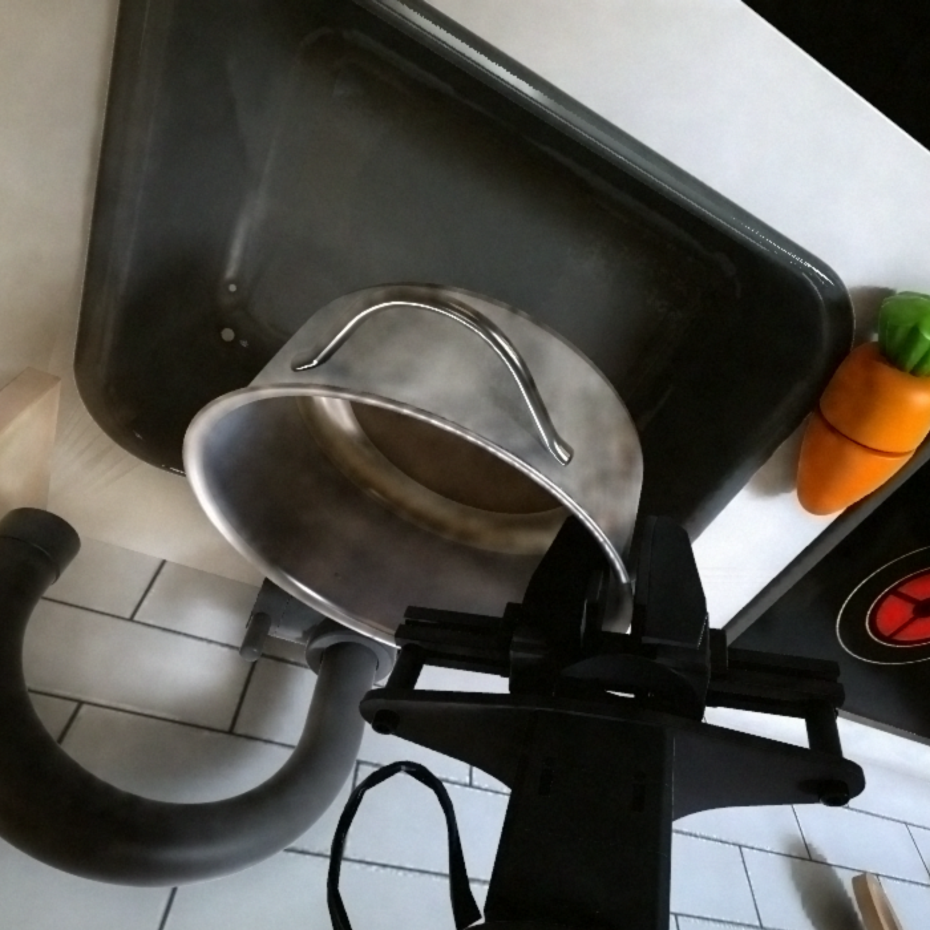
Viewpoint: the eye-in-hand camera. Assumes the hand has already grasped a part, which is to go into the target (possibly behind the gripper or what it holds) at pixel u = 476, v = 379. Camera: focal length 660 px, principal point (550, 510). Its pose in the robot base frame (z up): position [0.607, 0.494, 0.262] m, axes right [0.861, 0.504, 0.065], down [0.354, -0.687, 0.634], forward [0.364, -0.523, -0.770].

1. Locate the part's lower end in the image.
(472, 428)
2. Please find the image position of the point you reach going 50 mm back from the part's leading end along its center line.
(409, 557)
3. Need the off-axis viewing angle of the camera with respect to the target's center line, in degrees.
28°
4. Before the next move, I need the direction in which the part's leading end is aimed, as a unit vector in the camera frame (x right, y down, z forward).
[0.27, -0.77, 0.58]
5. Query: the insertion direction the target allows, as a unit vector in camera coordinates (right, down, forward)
[-0.06, -0.63, 0.77]
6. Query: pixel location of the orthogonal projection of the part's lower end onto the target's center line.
(474, 430)
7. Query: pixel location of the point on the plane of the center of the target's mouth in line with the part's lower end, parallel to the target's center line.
(474, 377)
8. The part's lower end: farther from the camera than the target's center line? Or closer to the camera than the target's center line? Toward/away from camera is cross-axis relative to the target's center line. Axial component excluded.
Closer
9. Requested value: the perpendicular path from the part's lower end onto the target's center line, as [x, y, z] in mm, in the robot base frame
[0.9, -0.5, 0.0]
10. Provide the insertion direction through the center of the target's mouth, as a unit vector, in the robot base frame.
[0.00, 0.00, -1.00]
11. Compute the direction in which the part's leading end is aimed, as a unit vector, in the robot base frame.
[0.17, 0.36, -0.92]
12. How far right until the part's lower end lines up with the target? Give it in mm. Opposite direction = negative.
1
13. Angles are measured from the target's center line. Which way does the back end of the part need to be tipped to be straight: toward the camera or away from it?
The back end needs to be tipped toward the camera.
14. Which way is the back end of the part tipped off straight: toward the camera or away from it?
The back end is tipped away from the camera.
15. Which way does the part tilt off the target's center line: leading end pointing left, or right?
Right
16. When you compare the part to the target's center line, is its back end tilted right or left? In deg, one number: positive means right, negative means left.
-18
